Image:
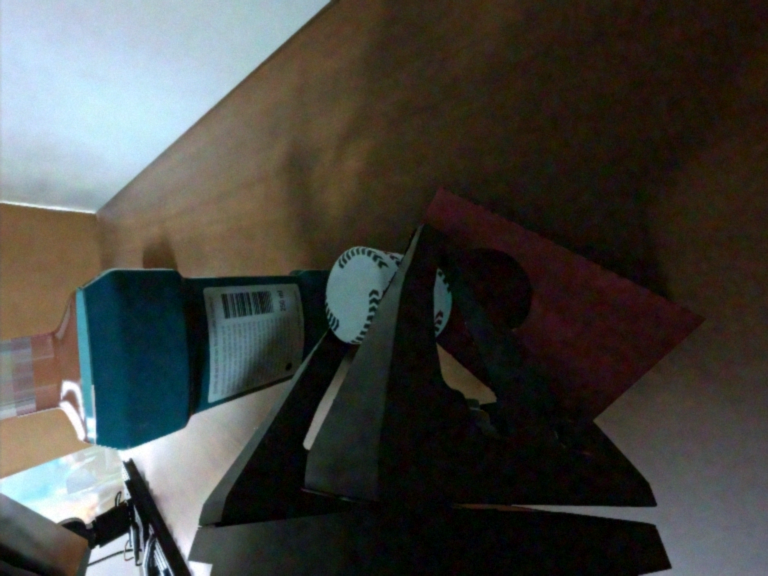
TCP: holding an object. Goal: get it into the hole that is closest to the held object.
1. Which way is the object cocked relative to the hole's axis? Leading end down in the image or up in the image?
down
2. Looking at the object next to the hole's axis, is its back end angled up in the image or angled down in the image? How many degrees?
up, 10.9°
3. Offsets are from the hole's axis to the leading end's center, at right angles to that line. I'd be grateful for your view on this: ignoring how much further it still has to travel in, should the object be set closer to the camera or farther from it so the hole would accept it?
closer
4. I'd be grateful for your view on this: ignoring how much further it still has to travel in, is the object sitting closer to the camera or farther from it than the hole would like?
farther
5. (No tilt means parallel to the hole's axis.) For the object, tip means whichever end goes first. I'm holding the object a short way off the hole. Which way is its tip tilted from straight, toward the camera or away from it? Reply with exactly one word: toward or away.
toward
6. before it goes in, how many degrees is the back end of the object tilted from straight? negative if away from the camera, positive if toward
-7.5°
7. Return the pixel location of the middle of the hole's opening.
(480, 294)
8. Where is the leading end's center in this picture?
(418, 301)
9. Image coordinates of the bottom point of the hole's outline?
(490, 340)
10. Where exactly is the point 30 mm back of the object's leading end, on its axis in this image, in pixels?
(358, 295)
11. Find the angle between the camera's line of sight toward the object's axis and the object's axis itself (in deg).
40.5°
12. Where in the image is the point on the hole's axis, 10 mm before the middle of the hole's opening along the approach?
(470, 296)
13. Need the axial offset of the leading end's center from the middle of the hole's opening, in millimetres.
7.0 mm
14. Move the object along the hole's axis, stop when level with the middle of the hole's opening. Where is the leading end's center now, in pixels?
(427, 300)
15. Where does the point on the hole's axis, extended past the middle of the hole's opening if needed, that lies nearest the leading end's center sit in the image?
(473, 295)
